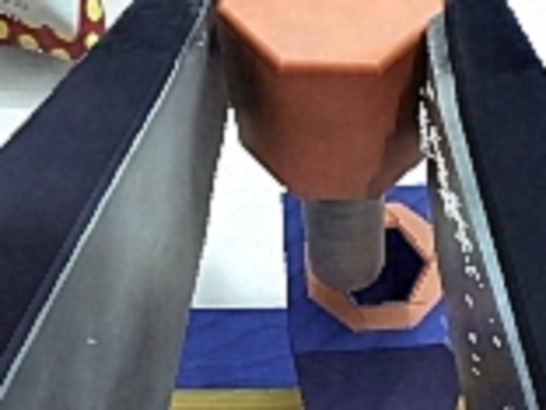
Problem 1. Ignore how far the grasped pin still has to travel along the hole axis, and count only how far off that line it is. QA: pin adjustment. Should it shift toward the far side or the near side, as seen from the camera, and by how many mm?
Far side, 2.5 mm

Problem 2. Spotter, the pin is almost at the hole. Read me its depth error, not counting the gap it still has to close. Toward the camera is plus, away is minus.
+2.5 mm

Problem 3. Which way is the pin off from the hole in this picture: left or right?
left

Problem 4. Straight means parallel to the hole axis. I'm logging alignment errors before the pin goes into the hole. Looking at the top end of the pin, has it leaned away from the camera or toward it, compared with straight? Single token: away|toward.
away
